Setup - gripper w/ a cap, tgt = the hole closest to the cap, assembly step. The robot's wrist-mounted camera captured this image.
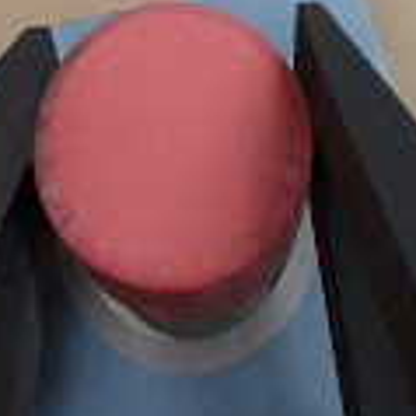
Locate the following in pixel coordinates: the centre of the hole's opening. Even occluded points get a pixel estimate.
[182, 199]
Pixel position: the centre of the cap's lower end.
[180, 170]
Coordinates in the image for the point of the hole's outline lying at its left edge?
[75, 204]
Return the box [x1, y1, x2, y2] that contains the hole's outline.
[74, 85, 297, 340]
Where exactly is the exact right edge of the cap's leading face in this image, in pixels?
[306, 169]
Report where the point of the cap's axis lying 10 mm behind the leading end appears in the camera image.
[174, 145]
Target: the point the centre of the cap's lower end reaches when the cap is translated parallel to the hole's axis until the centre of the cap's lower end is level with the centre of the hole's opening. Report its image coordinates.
[204, 192]
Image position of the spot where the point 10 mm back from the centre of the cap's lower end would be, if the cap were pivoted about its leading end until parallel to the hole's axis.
[162, 152]
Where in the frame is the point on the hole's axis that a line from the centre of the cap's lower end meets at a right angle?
[156, 178]
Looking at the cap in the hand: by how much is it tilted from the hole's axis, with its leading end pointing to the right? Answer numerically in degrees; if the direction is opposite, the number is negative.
-9
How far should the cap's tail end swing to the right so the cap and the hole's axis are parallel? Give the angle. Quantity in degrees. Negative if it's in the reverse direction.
-9
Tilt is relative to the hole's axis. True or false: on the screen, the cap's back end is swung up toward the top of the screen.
True
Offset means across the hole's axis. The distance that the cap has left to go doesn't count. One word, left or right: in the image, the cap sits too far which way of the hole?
right
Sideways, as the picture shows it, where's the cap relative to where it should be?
Too far right
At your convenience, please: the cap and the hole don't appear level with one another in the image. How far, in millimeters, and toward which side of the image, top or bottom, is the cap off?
Toward the top, 0.8 mm
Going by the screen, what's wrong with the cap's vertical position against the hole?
It's high
